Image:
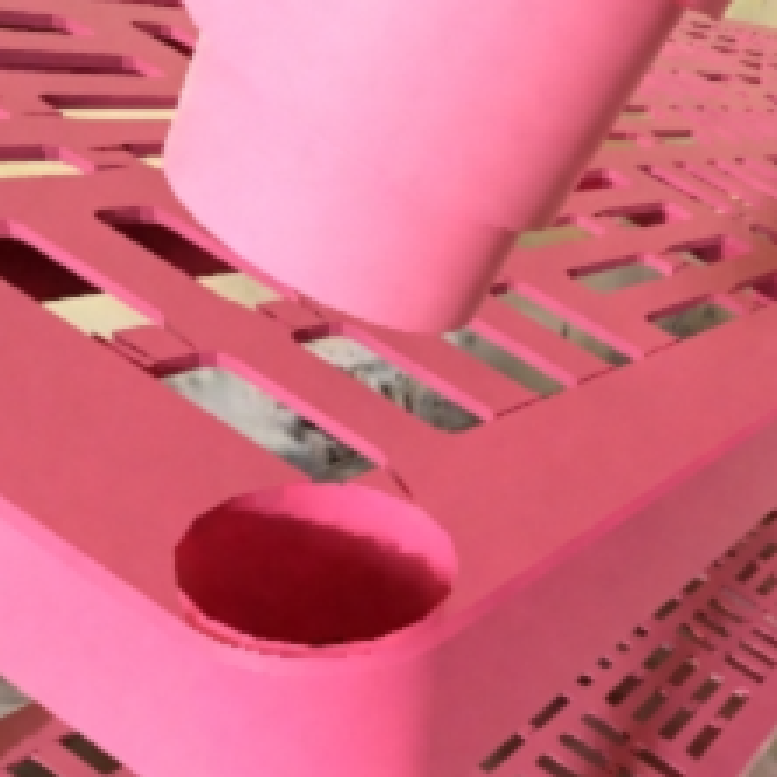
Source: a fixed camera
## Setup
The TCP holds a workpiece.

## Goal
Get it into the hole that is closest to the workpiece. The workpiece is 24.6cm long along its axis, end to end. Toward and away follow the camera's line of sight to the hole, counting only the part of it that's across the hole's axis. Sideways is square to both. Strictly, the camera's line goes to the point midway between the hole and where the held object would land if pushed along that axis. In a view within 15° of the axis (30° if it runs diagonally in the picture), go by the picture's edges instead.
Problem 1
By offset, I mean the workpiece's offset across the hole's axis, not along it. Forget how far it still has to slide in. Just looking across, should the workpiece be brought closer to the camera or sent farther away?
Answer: farther away

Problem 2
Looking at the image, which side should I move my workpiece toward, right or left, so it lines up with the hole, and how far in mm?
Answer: Left, 1.1 mm

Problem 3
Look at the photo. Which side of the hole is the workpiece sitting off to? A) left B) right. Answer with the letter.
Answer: B

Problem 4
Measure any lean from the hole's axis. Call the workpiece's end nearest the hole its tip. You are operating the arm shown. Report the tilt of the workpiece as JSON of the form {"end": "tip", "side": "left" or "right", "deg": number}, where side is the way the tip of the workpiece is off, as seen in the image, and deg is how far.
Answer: {"end": "tip", "side": "left", "deg": 19}
